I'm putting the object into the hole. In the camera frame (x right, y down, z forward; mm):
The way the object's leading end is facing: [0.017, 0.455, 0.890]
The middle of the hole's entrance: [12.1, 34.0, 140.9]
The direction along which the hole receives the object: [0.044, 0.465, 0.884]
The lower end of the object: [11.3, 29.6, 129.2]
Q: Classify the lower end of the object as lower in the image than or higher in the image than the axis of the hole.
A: Lower

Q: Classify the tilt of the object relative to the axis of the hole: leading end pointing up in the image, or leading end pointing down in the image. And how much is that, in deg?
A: 0.7 degrees up

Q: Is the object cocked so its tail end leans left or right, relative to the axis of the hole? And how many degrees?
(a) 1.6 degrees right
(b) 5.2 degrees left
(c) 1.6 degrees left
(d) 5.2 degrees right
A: a
